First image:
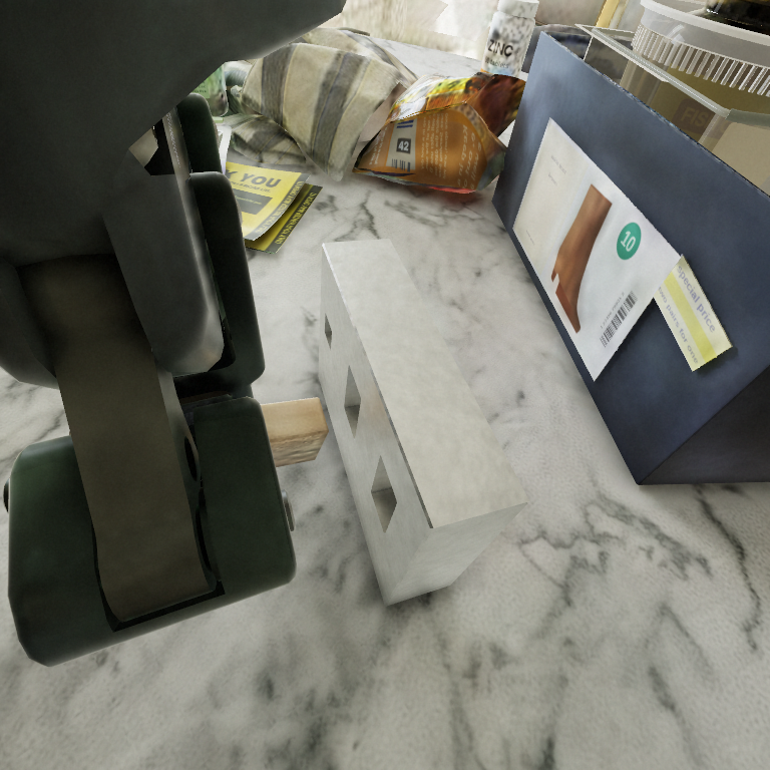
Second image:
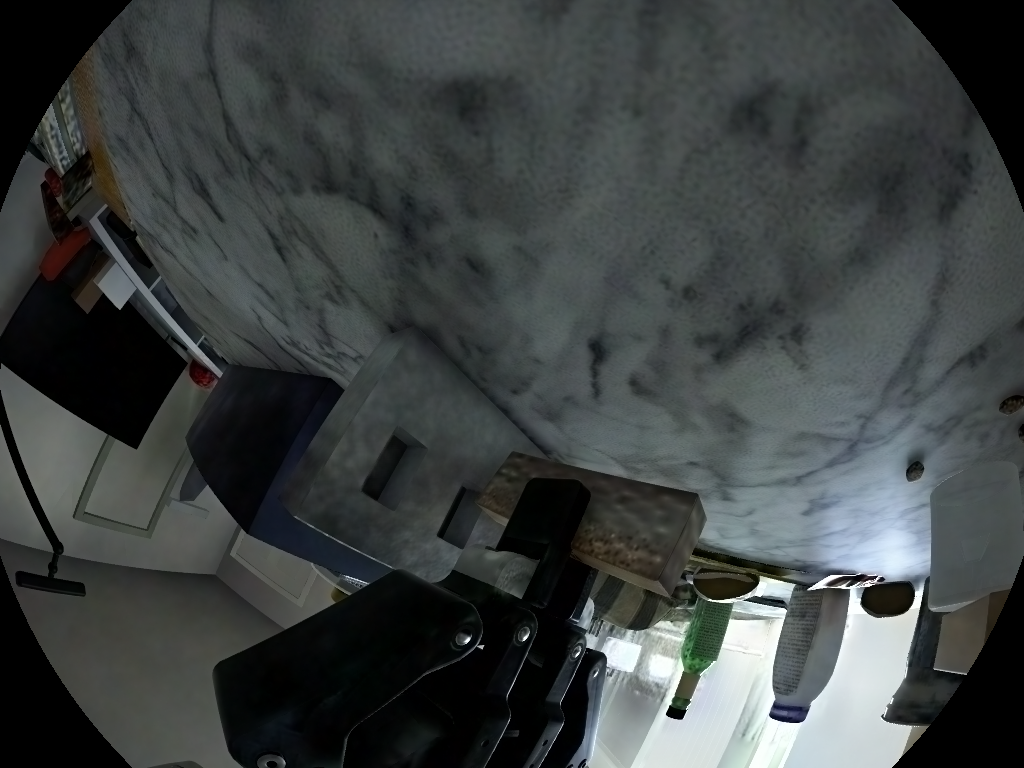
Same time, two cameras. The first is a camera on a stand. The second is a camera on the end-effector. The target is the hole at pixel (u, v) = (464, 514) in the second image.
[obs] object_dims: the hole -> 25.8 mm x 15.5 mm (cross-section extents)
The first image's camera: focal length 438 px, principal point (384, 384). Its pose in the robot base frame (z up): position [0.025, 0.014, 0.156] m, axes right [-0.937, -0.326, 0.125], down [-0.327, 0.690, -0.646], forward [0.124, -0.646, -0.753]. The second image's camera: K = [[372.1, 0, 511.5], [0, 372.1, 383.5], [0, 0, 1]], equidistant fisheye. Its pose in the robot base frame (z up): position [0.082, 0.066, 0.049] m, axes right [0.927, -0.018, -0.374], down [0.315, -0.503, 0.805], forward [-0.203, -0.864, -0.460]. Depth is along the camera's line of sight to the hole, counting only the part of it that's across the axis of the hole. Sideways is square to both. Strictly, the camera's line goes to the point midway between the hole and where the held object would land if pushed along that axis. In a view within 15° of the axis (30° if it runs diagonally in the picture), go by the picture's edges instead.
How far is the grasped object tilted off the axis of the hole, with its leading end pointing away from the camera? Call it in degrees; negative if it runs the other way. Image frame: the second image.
5.6
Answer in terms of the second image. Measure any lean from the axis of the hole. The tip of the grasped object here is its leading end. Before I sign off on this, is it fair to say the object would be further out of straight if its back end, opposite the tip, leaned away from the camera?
No
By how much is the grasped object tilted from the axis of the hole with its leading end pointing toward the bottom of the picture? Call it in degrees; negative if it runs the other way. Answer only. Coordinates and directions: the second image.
-7.3
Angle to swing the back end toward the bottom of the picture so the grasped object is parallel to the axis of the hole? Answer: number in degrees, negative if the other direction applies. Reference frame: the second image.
-7.3
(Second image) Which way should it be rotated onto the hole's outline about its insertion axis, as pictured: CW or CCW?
CCW
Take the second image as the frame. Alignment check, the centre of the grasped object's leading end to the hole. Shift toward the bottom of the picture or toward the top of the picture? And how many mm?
Down, 14.5 mm
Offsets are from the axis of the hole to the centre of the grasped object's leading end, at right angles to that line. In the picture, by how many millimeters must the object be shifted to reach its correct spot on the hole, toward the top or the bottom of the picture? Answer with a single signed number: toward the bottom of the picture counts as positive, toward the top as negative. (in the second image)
+14.5 mm
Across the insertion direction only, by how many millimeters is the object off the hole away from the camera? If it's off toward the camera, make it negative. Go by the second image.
+5.7 mm
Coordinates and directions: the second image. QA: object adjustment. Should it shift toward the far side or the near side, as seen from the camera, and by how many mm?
Near side, 5.7 mm
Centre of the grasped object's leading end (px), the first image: (317, 429)
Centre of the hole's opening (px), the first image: (351, 403)
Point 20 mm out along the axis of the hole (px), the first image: (295, 413)
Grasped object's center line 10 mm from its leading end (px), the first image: (291, 433)
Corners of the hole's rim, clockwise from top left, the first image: (348, 363), (361, 399), (354, 440), (343, 407)
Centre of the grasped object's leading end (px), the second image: (503, 486)
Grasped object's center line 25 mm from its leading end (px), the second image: (549, 503)
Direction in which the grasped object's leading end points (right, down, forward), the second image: [-0.62, -0.03, 0.78]
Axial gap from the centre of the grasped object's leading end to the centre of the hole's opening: 11.6 mm
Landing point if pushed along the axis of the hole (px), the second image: (483, 482)
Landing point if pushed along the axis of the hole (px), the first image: (347, 423)
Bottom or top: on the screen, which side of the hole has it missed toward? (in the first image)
bottom
